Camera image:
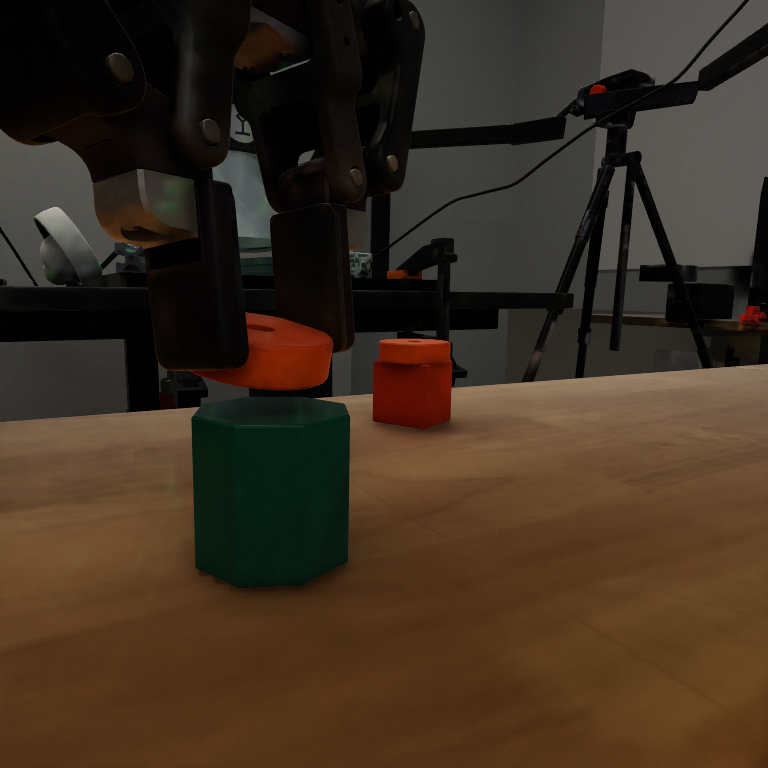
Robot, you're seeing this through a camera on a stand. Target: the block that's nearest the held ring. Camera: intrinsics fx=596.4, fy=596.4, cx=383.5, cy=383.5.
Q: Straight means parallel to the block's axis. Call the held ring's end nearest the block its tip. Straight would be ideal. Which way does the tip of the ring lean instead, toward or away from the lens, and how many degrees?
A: Away from the lens, 8.4°

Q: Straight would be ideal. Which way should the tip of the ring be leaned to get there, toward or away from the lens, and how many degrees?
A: Toward the lens, 8.4°

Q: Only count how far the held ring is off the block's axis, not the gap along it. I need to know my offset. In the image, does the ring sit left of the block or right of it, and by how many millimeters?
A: Left of it, 4.6 mm

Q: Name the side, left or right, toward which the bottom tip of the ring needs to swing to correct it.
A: right

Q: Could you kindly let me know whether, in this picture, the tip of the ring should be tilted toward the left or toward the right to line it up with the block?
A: The tip should be tilted toward the right.

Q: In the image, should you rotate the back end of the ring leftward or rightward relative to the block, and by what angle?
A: Leftward, 8.1°
